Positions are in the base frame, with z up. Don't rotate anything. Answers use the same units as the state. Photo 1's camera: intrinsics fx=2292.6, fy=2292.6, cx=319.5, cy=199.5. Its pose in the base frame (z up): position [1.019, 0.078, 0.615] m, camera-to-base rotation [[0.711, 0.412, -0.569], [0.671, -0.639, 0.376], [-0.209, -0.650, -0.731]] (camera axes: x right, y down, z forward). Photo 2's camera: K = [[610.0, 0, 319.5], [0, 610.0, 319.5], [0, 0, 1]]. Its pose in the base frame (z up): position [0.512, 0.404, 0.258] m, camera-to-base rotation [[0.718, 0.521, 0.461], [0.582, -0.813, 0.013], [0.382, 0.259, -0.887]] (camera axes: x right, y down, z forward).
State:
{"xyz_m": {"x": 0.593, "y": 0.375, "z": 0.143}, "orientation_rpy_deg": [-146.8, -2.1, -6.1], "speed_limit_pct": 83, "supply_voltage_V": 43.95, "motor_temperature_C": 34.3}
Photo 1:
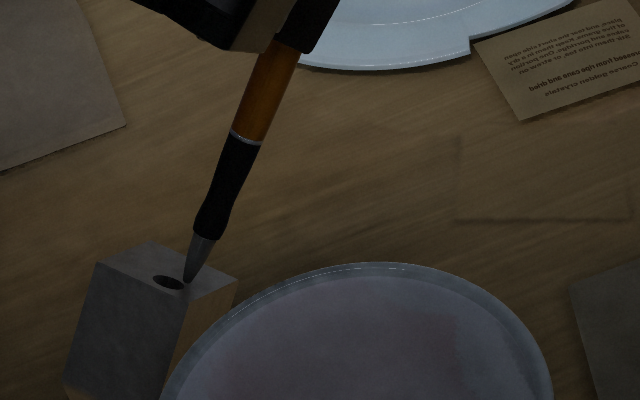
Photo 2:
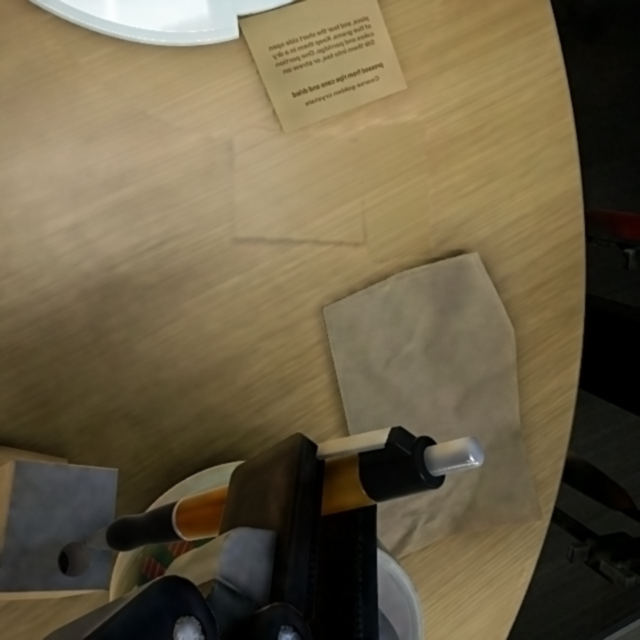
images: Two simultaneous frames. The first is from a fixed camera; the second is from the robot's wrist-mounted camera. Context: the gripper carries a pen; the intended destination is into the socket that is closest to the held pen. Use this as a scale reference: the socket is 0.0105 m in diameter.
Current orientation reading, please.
[-146.8, -2.1, -6.1]
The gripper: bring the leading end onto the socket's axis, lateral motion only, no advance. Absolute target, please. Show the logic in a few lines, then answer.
Now at {"x": 0.593, "y": 0.375, "z": 0.143}
Move by {"x": -0.002, "y": -0.004, "z": 0.004}
x: 0.593 - 0.002 = 0.591
y: 0.375 - 0.004 = 0.371
z: 0.143 + 0.004 = 0.147
Final answer: {"x": 0.591, "y": 0.371, "z": 0.147}
